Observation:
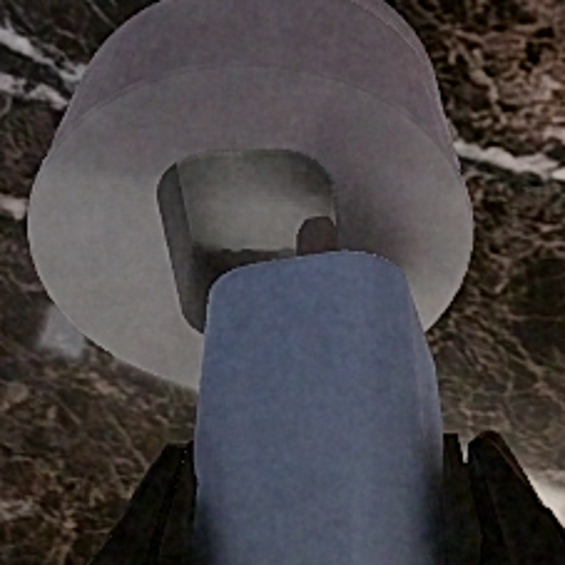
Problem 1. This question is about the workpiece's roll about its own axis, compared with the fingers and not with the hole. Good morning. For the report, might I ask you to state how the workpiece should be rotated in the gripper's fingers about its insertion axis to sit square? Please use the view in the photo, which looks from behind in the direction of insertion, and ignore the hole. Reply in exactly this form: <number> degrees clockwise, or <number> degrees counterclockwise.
13.9 degrees clockwise

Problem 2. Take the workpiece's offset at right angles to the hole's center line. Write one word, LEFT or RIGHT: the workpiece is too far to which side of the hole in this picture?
RIGHT

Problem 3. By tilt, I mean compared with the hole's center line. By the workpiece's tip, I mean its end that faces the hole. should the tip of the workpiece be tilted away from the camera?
yes

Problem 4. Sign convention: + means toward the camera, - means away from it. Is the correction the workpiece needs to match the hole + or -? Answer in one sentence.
The correction is -.

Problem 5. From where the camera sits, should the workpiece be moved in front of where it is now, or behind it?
behind

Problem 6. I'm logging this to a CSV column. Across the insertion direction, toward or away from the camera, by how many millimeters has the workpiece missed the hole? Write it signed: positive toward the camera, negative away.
8.5

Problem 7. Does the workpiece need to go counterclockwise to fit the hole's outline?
No

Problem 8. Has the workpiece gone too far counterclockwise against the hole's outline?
Yes

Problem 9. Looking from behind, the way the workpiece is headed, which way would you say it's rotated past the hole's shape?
Counterclockwise.
